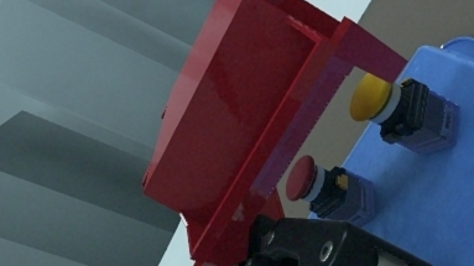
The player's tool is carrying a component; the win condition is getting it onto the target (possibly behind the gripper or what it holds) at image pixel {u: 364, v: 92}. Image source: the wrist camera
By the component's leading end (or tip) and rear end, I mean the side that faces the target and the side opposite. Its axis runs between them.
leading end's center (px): (305, 111)
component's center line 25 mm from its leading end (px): (271, 94)
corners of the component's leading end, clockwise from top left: (323, 16), (409, 61), (279, 251), (251, 136)
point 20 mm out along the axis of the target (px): (339, 79)
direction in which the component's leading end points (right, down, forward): [0.86, 0.40, 0.33]
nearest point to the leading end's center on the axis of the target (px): (320, 68)
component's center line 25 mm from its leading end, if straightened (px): (270, 94)
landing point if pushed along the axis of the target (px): (351, 134)

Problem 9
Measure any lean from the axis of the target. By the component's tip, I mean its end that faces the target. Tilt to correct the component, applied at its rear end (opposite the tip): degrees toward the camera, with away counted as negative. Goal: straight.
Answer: -3°

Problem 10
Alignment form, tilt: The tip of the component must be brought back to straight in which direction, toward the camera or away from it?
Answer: The tip must be brought back 3° toward the camera.

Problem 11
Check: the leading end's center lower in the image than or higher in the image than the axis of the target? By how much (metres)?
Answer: 0.0284 m lower

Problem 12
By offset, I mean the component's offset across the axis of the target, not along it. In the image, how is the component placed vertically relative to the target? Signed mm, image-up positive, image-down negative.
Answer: -28.4 mm

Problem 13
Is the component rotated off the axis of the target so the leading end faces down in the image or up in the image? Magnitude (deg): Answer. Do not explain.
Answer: 1° down

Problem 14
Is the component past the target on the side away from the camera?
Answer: No

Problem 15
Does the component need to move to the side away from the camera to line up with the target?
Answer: Yes
